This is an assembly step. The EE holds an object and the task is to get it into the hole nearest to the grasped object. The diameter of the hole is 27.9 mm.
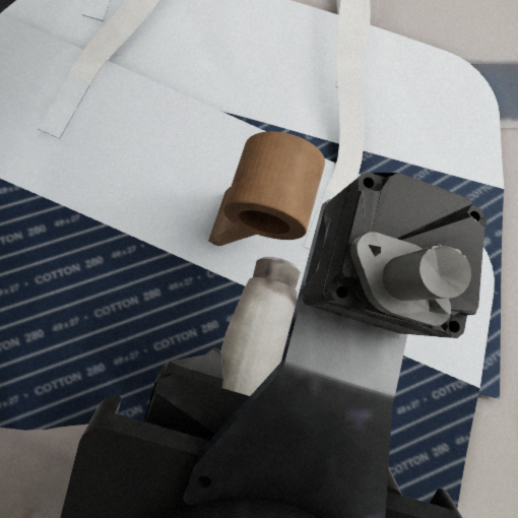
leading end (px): [279, 263]
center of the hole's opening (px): [263, 222]
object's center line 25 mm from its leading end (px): [266, 311]
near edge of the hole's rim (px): [265, 212]
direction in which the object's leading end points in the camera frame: [0.29, -0.92, 0.27]
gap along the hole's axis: 19.3 mm
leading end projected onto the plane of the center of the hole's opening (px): [289, 228]
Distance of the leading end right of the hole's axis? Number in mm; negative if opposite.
13.3
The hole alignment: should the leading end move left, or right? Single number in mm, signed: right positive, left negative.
-13.3
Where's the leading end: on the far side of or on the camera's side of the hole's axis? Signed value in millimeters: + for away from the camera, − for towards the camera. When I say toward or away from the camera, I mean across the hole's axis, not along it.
-1.9
